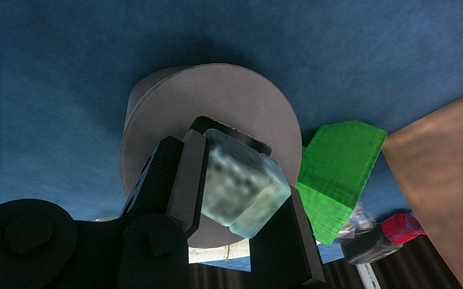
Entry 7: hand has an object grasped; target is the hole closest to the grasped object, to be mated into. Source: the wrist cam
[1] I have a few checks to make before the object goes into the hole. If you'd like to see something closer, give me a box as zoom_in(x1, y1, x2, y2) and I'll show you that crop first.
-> zoom_in(140, 89, 340, 289)
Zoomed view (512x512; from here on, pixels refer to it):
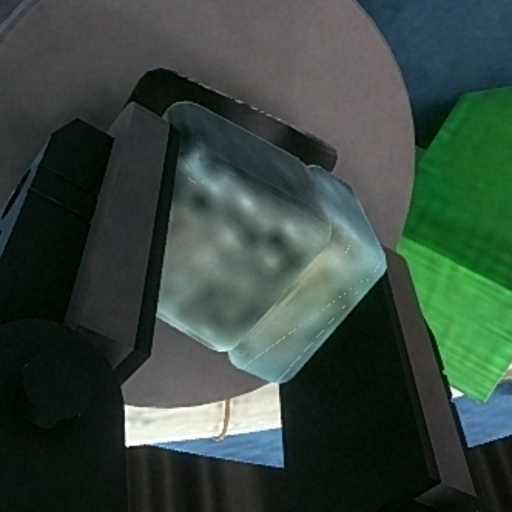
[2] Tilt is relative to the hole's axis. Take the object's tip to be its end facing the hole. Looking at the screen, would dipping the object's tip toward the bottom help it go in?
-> Yes
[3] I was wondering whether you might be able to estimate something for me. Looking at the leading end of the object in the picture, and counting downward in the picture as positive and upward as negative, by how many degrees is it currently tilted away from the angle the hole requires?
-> -13°
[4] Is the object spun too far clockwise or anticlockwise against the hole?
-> clockwise
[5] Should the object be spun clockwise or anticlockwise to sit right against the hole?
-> anticlockwise
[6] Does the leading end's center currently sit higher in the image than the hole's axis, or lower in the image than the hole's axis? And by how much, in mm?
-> 0 mm
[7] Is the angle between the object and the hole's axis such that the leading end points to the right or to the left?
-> Right
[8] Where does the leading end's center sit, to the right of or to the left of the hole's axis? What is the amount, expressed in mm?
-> 0 mm
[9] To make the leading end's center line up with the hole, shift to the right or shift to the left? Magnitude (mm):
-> 0 mm
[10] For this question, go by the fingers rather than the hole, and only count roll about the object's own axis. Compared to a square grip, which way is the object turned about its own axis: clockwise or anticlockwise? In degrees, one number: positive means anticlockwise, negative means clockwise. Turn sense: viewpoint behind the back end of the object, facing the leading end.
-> -1
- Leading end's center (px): (224, 197)
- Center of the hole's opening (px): (210, 186)
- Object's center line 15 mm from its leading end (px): (237, 252)
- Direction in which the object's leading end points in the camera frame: [-0.12, -0.41, 0.90]
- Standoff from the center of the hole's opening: 7 mm
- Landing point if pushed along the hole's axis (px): (211, 186)
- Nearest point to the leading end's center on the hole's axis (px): (223, 196)
